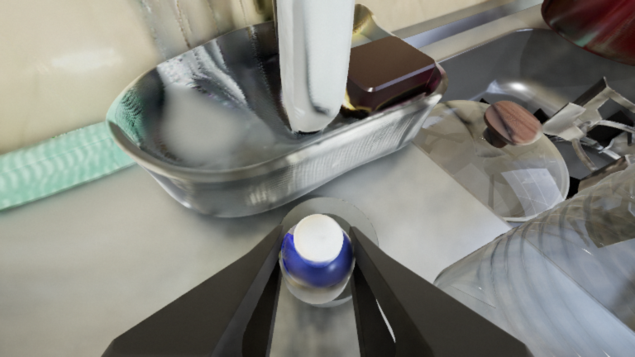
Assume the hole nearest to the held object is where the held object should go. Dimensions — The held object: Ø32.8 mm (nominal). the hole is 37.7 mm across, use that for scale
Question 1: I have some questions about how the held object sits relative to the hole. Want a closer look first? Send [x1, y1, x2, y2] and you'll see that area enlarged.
[200, 107, 450, 357]
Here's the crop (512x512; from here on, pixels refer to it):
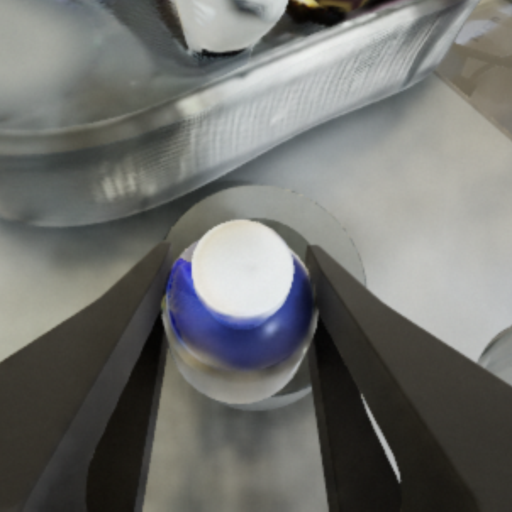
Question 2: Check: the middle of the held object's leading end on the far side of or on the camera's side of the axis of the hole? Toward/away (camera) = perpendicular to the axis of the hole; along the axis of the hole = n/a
camera's side
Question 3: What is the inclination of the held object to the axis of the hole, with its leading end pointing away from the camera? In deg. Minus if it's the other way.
-5
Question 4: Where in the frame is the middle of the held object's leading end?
x=237, y=326
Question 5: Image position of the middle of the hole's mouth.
x=259, y=277
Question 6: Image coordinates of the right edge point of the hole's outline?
x=325, y=289
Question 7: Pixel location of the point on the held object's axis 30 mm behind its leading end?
x=244, y=272
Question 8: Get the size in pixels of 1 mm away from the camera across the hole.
3.4
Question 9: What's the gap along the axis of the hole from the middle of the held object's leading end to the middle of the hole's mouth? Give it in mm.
19.6 mm
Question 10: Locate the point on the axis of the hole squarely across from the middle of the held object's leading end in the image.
x=265, y=251
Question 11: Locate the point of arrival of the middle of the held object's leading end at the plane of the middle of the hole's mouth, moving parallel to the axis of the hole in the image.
x=235, y=345
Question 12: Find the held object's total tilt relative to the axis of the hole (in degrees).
5°
